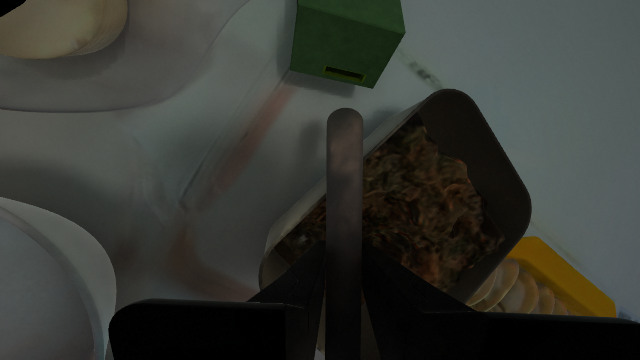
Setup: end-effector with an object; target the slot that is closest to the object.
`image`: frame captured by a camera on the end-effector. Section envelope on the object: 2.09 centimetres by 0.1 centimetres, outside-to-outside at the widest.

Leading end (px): (345, 108)
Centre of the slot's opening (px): (344, 74)
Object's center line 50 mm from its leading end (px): (344, 187)
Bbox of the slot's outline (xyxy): [324, 66, 364, 82]
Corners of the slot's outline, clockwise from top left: (326, 66), (364, 75), (361, 82), (324, 73)
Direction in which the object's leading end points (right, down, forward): [0.05, -0.92, 0.38]
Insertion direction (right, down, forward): [0.05, -0.91, 0.40]
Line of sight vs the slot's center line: 41°
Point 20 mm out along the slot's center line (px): (344, 97)
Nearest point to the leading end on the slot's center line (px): (344, 110)

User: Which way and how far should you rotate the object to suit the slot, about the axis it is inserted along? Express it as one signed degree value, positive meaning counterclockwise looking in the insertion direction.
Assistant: -19°

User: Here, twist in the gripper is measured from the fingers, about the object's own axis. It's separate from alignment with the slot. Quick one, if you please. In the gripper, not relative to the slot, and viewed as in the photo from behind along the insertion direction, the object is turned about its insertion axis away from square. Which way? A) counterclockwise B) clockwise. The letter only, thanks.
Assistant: A

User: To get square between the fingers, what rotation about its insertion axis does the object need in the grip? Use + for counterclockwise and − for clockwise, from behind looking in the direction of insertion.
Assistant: -6°

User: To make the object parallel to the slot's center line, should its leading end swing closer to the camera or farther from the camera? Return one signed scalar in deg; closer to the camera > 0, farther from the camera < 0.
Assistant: -1

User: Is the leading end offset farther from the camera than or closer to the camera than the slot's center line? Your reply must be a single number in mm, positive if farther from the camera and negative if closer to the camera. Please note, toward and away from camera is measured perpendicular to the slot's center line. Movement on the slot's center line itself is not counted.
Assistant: -2.4

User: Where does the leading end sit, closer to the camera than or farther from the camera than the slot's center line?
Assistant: Closer
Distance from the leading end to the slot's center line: 2.5 mm
